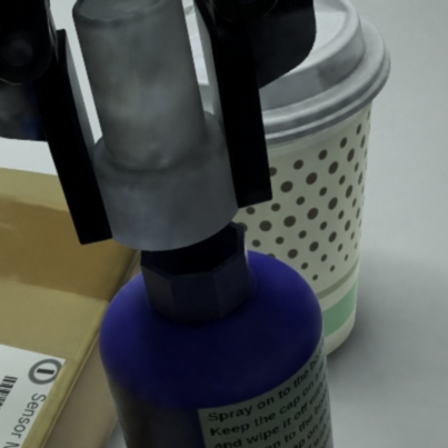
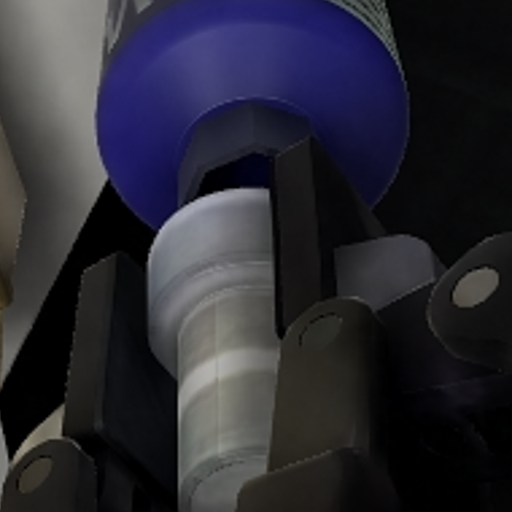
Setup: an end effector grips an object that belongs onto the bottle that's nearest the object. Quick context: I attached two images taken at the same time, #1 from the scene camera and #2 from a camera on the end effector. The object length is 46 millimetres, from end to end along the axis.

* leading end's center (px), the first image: (171, 207)
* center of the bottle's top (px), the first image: (191, 245)
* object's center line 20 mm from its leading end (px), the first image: (152, 122)
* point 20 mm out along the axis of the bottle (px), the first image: (176, 165)
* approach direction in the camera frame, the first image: [0.23, 0.74, 0.63]
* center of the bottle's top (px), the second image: (257, 210)
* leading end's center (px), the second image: (248, 268)
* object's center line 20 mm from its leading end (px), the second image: (253, 363)
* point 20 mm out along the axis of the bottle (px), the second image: (262, 294)
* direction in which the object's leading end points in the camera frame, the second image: [0.01, -0.61, 0.79]
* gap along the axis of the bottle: 11.2 mm
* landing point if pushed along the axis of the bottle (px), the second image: (246, 222)
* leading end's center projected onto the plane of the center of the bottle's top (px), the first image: (180, 250)
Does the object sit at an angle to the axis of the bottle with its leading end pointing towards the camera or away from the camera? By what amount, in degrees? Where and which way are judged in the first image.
1° away
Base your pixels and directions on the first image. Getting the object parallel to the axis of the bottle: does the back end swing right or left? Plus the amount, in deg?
1° right
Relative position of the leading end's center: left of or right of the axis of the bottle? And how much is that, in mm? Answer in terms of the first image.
2.5 mm left
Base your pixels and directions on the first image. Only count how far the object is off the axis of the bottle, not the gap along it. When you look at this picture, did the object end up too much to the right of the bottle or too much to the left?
left
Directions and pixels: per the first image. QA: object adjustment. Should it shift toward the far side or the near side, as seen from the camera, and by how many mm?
Far side, 1.0 mm
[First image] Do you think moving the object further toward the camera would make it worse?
Yes
